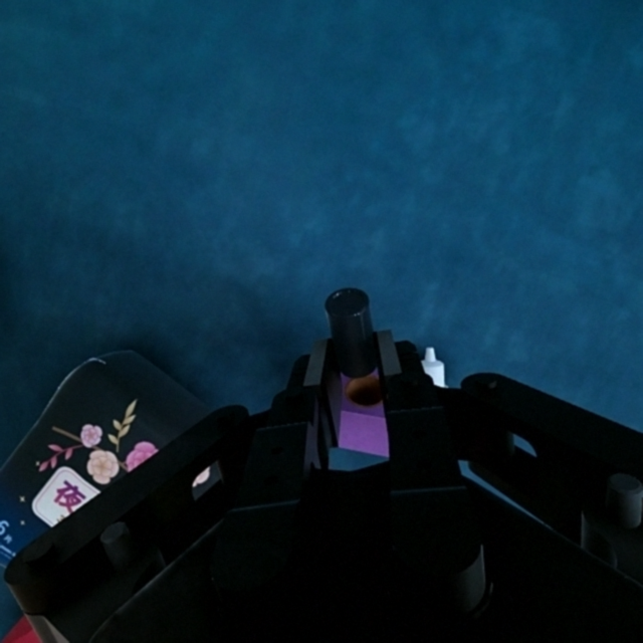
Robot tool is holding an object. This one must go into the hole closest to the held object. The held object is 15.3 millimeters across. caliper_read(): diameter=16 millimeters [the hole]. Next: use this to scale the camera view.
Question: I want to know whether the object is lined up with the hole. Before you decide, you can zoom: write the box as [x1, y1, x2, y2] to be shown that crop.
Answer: [260, 260, 450, 450]
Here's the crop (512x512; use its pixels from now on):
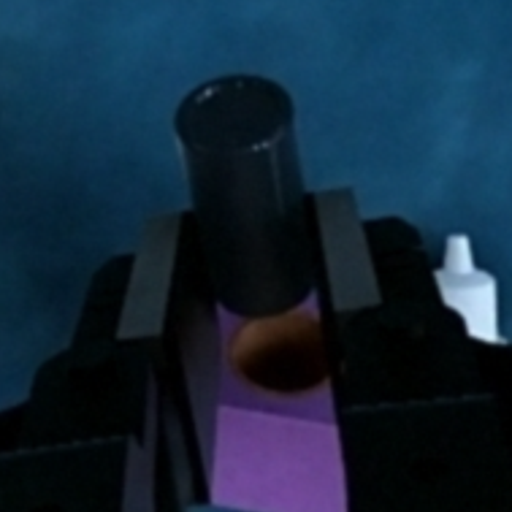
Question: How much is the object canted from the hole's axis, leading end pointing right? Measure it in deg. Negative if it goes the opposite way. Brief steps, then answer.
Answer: Leading end at [263, 277]
30 mm back along its center line: [234, 119]
If it were straight, that would be at [261, 108]
The difference has a component of 26.6 px left
At about 8.0 px/mm, that's 26.6 / 8.0 = 3.3 mm
Its rear end leans asin(3.3 / 30) = 6° that way, so its leading end points right
Answer: 6
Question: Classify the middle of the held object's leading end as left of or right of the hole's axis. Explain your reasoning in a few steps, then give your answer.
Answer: Leading end at [263, 277], hole at [286, 350]
Gap along the axis ≈ 19.1 mm
Pushed straight in, it lands at [263, 366]
Its miss has a component of 22.1 px left
Scale that way ≈ 6.57 px/mm
Offset = 22.1 / 6.57 = 3.4 mm
Answer: Left
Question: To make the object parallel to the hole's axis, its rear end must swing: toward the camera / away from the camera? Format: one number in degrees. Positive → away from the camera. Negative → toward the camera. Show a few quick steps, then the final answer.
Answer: Leading end at [263, 277]
30 mm back along its center line: [234, 119]
If it were straight, that would be at [261, 108]
The difference has a component of 10.0 px toward the camera
At about 4.85 px/mm, that's 10.0 / 4.85 = 2.1 mm
Its rear end leans asin(2.1 / 30) = 4° that way, so its leading end points away from the camera
Answer: 4
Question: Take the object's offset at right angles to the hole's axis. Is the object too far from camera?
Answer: No
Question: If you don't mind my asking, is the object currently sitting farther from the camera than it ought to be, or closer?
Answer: closer
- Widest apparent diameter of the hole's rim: 105 px
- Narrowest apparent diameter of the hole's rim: 79 px
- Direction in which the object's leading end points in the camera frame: [0.17, 0.72, 0.67]
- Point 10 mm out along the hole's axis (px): [286, 305]
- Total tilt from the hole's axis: 7°
